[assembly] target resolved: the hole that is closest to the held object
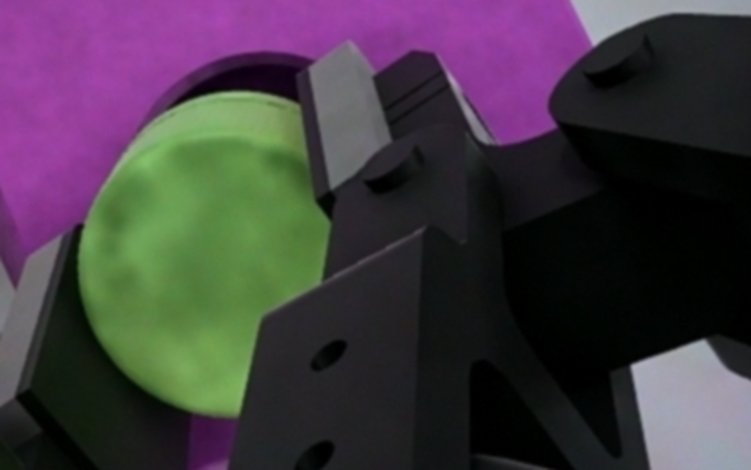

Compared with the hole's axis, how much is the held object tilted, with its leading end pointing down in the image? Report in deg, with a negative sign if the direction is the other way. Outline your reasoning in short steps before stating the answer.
Leading end at (242, 228)
10 mm back along its center line: (233, 257)
If it were straight, that would be at (237, 225)
The difference has a component of 31.8 px down in the image
At about 9.92 px/mm, that's 31.8 / 9.92 = 3.2 mm
Its tail end leans asin(3.2 / 10) = 19° that way, so its leading end points up in the image
Final answer: -19
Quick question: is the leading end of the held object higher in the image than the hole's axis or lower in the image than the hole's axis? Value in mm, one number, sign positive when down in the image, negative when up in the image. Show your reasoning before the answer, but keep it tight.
Leading end at (242, 228), hole at (264, 193)
Gap along the axis ≈ 13.3 mm
Pushed straight in, it lands at (248, 232)
Its miss has a component of 38.4 px down in the image
Scale that way ≈ 8.52 px/mm
Offset = 38.4 / 8.52 = 4.5 mm
Final answer: 4.5
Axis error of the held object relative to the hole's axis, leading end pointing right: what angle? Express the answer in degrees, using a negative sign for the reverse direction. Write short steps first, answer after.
Leading end at (242, 228)
10 mm back along its center line: (233, 257)
If it were straight, that would be at (237, 225)
The difference has a component of 4.3 px left
At about 9.83 px/mm, that's 4.3 / 9.83 = 0.4 mm
Its tail end leans asin(0.4 / 10) = 2° that way, so its leading end points right
Final answer: 2
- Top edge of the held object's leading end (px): (237, 90)
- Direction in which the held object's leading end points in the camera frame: [0.11, -0.19, 0.98]
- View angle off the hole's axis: 4°
